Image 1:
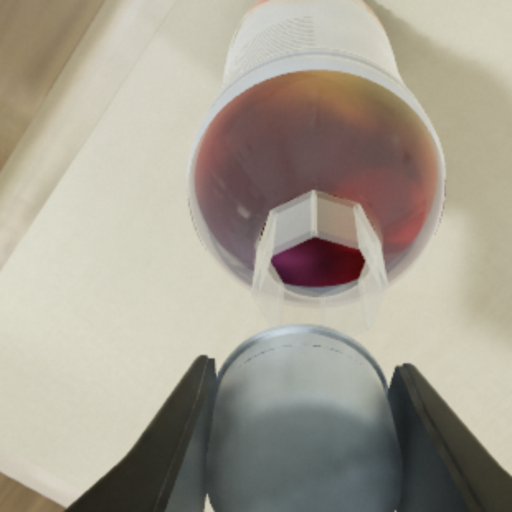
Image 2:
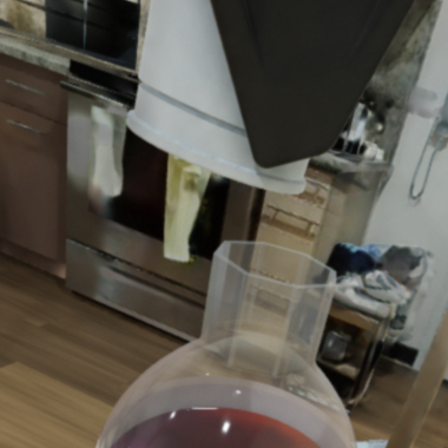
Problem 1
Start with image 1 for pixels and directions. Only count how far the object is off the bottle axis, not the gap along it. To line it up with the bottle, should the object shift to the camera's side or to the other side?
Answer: the camera's side

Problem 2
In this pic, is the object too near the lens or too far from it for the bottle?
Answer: Too far

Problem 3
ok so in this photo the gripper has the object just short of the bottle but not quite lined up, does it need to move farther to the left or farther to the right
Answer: farther to the right

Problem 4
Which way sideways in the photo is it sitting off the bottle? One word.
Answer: left

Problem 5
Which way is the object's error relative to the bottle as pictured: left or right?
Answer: Left

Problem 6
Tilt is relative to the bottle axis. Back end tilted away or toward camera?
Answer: toward

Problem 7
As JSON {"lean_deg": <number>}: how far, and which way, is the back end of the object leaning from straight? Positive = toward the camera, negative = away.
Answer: {"lean_deg": 6}

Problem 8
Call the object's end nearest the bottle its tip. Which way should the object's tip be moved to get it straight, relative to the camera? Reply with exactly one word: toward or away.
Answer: toward
